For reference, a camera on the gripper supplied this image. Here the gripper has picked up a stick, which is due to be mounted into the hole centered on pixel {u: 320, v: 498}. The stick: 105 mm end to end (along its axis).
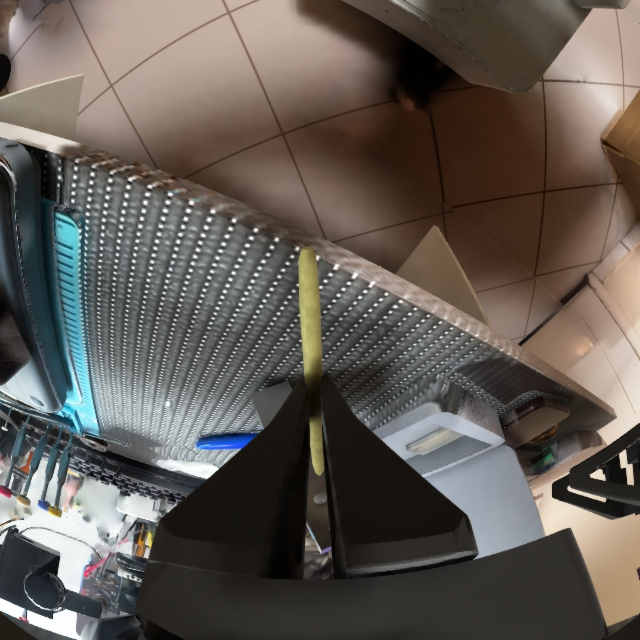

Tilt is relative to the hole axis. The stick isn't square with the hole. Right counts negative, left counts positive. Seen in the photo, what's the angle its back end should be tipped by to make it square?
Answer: -1.7°
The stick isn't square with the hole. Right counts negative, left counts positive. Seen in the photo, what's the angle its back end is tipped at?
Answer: 1.7°
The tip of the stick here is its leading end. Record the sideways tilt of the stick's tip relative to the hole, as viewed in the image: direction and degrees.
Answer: Right, 1.7°
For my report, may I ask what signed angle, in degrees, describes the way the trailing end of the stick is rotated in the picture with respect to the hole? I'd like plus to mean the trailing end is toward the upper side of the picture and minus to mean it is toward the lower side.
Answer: +15.5°
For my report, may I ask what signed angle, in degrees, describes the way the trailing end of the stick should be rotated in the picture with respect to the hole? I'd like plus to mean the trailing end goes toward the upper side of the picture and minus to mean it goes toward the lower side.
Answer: -15.5°
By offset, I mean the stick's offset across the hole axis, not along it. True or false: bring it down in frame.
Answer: True
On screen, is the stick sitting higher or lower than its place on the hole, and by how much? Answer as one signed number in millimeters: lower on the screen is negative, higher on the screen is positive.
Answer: +7 mm
